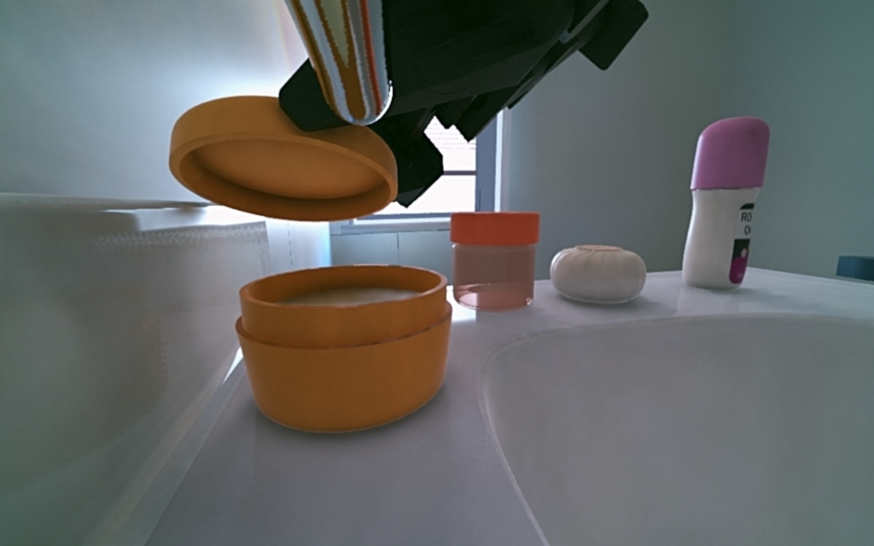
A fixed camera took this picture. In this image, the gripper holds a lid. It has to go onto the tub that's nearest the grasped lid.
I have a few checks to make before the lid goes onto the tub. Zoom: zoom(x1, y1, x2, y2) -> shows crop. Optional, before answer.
zoom(60, 0, 590, 530)
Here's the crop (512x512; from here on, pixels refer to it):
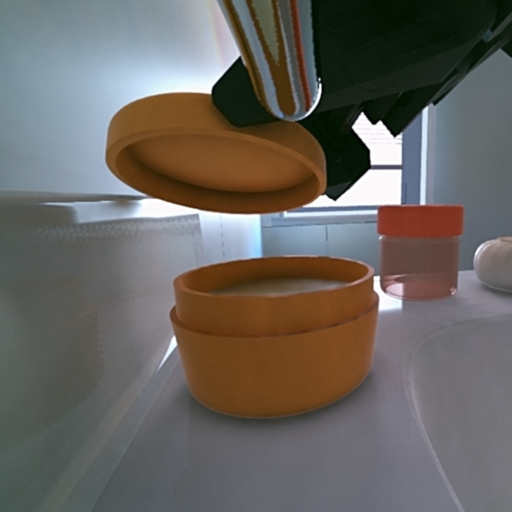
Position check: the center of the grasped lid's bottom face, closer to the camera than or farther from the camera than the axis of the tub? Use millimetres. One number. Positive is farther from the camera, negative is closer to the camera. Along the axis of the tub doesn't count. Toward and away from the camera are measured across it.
+17.7
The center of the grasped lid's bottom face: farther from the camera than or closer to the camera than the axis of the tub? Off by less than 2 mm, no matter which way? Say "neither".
farther
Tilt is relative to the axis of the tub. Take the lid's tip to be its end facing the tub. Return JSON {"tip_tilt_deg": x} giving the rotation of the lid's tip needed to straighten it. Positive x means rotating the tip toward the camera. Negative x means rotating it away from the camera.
{"tip_tilt_deg": -20}
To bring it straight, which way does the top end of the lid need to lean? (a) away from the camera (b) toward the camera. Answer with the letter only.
b
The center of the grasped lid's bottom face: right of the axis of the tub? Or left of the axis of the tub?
left
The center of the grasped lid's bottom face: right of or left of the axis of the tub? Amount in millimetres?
16.1 mm left
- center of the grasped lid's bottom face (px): [228, 184]
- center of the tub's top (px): [280, 270]
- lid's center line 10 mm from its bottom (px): [229, 160]
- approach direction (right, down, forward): [0.00, 0.98, 0.19]
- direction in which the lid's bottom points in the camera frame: [0.05, 0.98, -0.17]
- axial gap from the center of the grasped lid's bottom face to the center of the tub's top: 30.7 mm
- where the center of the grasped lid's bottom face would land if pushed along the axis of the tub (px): [235, 265]
